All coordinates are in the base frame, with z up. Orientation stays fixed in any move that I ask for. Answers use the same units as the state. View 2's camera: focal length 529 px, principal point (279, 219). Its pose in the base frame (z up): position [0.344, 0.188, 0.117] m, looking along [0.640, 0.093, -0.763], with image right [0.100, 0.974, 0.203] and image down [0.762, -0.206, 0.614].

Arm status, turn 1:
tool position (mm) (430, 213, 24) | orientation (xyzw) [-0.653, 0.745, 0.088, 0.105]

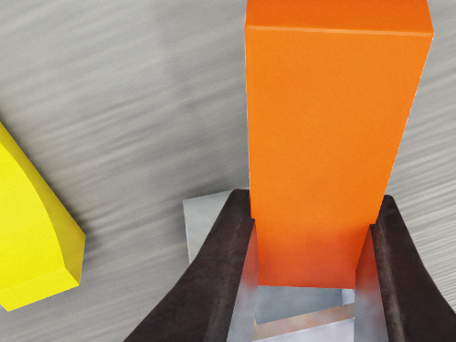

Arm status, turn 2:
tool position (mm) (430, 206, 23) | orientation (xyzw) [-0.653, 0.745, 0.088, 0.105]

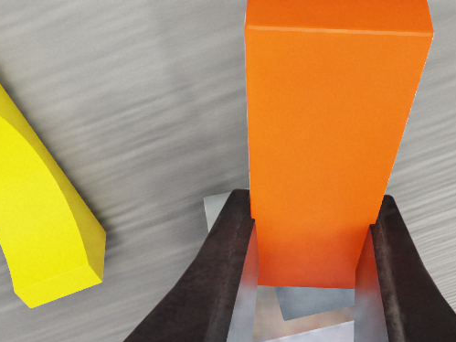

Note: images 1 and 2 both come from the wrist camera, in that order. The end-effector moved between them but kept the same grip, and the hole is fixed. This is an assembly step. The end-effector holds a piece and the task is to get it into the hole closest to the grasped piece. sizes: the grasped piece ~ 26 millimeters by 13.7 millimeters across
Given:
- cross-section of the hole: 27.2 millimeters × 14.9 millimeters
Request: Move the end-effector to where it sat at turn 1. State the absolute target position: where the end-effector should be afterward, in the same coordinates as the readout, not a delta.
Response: (430, 213, 24)
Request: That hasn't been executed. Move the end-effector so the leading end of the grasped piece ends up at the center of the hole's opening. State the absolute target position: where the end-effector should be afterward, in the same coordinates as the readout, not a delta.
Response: (440, 211, 24)
